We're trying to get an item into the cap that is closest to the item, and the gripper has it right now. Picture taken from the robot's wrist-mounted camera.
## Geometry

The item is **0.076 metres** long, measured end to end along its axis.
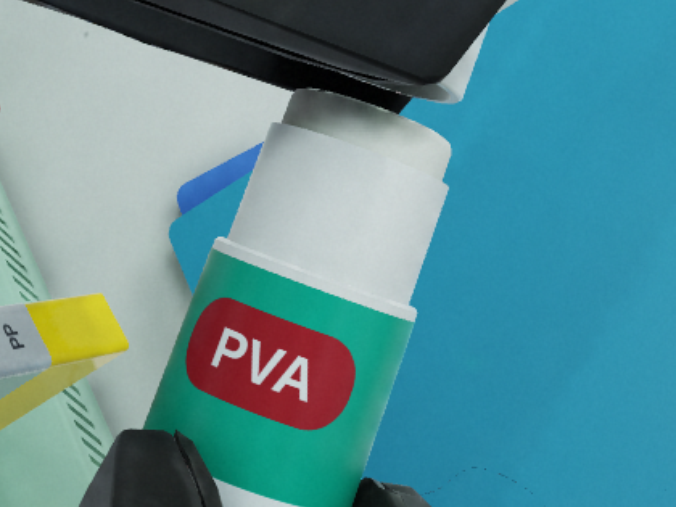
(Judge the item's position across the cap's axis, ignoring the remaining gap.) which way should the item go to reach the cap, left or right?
left

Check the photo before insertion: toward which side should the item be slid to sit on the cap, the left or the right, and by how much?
The left, 2.8 mm
